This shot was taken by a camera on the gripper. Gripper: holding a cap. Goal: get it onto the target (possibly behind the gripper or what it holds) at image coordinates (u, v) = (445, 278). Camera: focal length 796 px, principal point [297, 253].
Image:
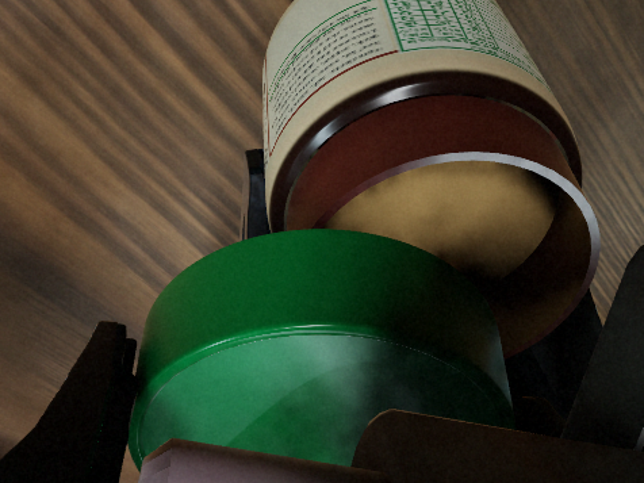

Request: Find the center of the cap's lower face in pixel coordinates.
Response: [319, 360]
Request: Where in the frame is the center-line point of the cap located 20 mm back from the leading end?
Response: [320, 451]
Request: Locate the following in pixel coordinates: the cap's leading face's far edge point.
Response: [347, 456]
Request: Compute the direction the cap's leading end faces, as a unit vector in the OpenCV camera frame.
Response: [0.02, -0.69, 0.73]
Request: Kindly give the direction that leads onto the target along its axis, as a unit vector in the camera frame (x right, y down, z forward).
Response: [-0.06, -0.67, 0.74]
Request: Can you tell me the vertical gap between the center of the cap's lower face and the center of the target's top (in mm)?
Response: 9.7 mm
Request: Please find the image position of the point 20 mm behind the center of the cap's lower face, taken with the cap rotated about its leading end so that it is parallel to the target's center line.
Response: [329, 449]
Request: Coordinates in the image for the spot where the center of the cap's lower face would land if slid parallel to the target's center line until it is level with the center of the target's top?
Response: [315, 323]
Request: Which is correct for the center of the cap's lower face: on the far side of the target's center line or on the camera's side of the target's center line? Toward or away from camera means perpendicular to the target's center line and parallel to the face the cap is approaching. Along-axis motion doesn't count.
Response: Far side
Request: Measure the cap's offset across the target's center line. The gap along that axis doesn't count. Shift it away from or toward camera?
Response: Toward
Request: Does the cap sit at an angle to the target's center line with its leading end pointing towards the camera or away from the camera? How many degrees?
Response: 0°
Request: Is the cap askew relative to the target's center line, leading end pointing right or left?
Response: Right
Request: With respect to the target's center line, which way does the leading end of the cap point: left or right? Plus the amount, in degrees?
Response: Right, 5°
